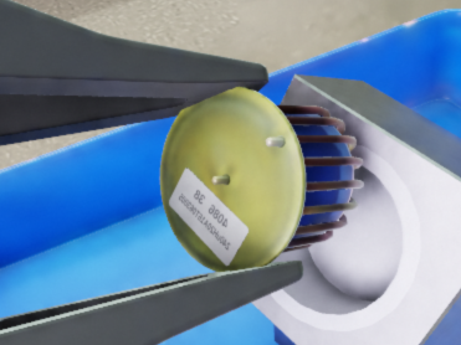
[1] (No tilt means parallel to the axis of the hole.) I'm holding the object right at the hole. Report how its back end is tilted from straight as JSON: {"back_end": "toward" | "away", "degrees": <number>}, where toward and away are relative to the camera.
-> {"back_end": "away", "degrees": 2}
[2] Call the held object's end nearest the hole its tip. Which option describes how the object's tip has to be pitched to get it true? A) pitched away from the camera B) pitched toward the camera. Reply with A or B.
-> A
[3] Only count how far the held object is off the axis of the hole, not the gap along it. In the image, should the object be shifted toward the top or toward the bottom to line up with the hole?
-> Toward the bottom
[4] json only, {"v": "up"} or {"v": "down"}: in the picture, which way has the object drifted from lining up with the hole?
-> {"v": "up"}
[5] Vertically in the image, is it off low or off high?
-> High
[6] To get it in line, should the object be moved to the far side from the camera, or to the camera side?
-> To the camera side, 1.3 mm.
